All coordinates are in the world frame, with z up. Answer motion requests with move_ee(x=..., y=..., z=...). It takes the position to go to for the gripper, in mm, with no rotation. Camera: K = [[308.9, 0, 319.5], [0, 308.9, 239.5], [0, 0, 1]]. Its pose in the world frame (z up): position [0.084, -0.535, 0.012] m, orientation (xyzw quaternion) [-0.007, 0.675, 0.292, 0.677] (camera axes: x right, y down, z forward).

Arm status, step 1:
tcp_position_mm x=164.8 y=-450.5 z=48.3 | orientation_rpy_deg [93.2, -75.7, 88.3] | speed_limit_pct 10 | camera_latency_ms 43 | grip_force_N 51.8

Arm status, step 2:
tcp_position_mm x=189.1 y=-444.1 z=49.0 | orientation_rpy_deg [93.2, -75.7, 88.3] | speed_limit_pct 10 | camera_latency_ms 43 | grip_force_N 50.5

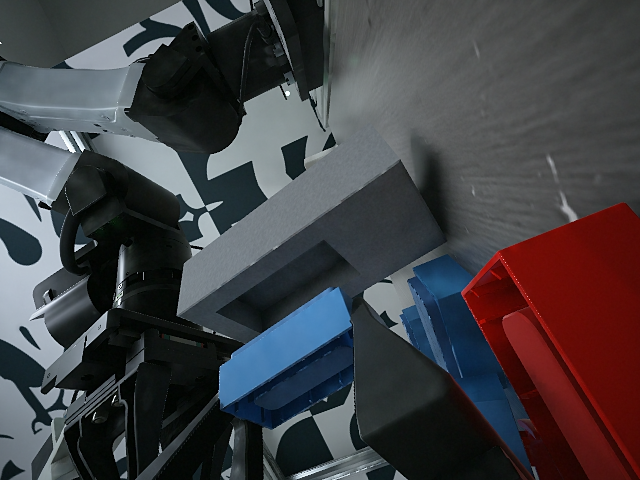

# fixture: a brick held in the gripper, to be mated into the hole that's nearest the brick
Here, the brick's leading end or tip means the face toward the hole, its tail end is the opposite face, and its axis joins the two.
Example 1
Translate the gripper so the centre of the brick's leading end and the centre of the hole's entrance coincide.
move_ee(x=206.8, y=-454.8, z=48.1)
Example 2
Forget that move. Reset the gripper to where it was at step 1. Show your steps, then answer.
Now at x=189.1 y=-444.1 z=49.0
Move by x=-24.3 y=-6.4 z=-0.7
x: 189.1 - 24.3 = 164.8
y: -444.1 - 6.4 = -450.5
z: 49.0 - 0.7 = 48.3
Answer: move_ee(x=164.8, y=-450.5, z=48.3)
